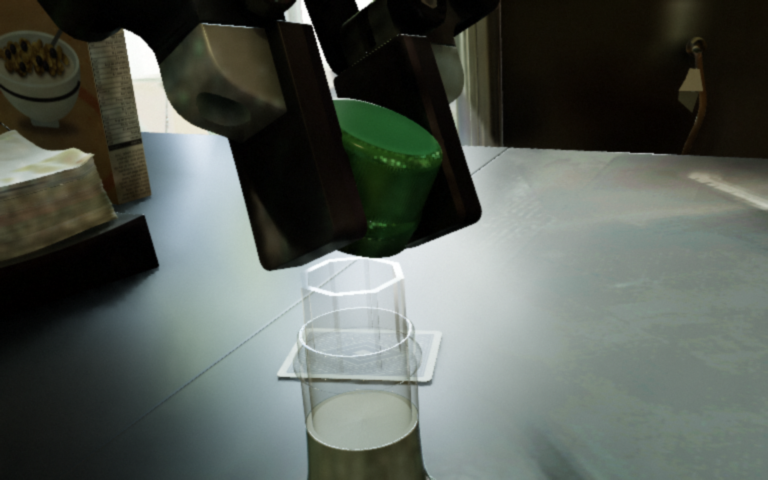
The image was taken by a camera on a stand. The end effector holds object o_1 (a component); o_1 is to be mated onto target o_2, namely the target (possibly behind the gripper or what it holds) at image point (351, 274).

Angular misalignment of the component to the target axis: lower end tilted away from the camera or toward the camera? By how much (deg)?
Away, 11 deg
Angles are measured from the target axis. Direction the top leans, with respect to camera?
Toward the camera.
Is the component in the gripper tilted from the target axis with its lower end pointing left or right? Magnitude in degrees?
Left, 23 deg
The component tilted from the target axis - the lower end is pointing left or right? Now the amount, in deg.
Left, 23 deg
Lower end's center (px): (344, 220)
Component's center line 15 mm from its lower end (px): (371, 150)
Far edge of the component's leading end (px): (346, 192)
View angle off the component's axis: 64 deg
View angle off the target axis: 69 deg
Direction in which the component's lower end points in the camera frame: [-0.34, 0.83, 0.44]
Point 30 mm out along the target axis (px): (338, 119)
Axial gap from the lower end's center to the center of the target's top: 11.0 mm
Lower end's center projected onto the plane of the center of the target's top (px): (348, 275)
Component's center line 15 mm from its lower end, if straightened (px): (338, 141)
